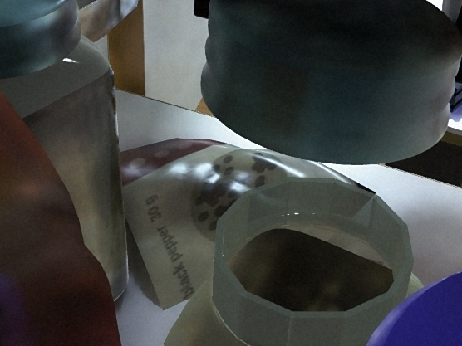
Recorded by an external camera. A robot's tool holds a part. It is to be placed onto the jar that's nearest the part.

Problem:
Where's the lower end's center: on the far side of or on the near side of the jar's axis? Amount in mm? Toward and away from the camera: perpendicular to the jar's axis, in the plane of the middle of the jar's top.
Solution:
far side, 4.0 mm
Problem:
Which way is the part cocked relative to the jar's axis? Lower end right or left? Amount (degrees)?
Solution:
left, 2°
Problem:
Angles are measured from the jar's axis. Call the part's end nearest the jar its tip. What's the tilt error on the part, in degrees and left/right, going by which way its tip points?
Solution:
2° left
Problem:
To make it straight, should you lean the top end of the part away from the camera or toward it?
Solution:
toward
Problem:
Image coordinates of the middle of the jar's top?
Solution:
[315, 241]
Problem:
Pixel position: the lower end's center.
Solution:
[328, 95]
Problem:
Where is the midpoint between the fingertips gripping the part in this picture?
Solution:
[343, 20]
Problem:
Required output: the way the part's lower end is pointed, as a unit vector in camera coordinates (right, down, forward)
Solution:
[-0.20, 0.87, 0.44]
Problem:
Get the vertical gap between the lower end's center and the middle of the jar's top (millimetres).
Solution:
31.9 mm
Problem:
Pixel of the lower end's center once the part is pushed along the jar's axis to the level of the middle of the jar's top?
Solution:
[311, 226]
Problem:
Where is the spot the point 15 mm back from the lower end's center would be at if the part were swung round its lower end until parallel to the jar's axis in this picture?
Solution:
[337, 23]
